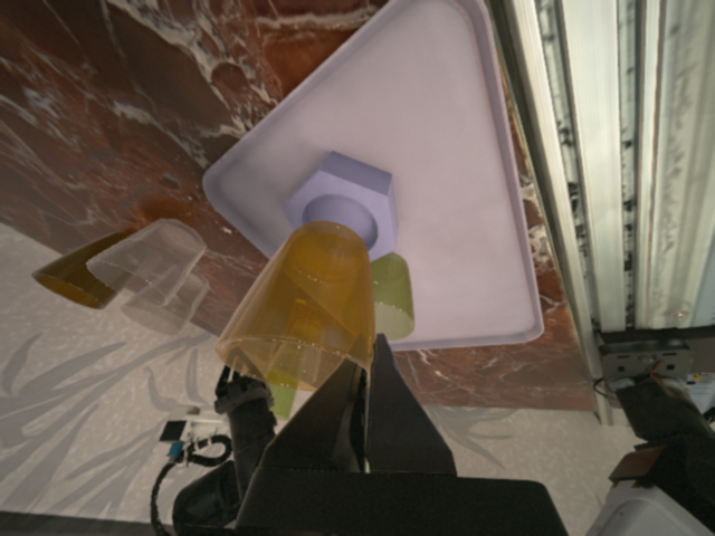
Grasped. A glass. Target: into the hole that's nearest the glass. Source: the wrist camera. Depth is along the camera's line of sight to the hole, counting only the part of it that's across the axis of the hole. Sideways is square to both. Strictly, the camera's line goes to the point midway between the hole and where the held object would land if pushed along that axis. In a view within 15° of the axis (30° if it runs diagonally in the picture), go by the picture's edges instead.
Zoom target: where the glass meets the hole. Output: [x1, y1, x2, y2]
[210, 120, 490, 400]
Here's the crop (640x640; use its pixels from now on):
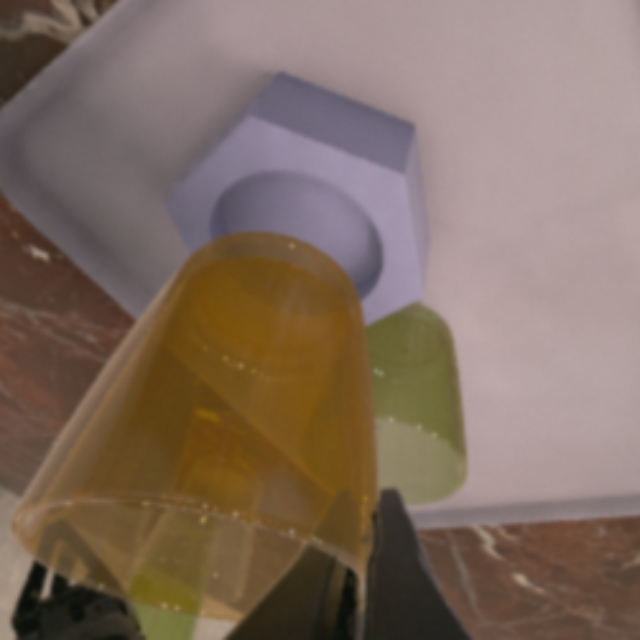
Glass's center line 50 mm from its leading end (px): [240, 421]
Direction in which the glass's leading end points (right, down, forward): [0.10, -0.75, 0.65]
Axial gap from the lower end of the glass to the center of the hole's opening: 30.7 mm
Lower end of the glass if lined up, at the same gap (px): [273, 304]
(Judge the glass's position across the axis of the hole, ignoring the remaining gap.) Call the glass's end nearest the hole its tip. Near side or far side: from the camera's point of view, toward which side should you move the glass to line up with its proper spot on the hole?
Far side
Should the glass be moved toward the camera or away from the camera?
away from the camera
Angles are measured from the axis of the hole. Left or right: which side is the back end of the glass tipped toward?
Right
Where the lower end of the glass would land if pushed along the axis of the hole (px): [294, 245]
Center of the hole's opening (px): [295, 251]
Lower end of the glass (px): [272, 298]
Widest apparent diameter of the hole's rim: 180 px
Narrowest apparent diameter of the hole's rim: 136 px
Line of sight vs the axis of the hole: 41°
